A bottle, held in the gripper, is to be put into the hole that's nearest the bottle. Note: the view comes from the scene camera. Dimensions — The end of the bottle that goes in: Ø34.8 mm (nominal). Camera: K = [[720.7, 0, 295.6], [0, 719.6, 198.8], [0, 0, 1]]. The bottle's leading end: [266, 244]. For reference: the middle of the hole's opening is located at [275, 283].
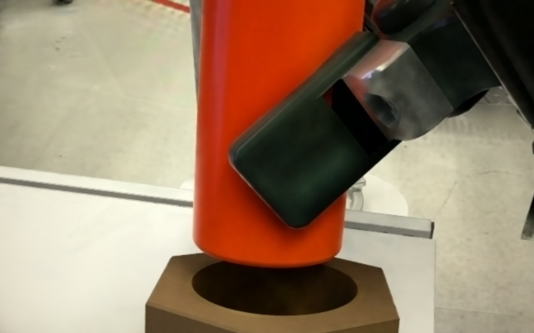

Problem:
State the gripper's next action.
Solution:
Move the bottle 2.3 mm right and 7.7 mm closer to the camera. Then guide it straight in.
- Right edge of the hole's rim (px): [357, 287]
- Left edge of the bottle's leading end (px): [192, 239]
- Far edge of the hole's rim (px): [276, 256]
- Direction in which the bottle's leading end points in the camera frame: [-0.08, 0.97, 0.24]
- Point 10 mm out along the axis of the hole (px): [277, 240]
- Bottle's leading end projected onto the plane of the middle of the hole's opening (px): [265, 271]
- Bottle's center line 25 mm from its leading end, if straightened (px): [272, 139]
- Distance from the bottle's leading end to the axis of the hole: 8.0 mm
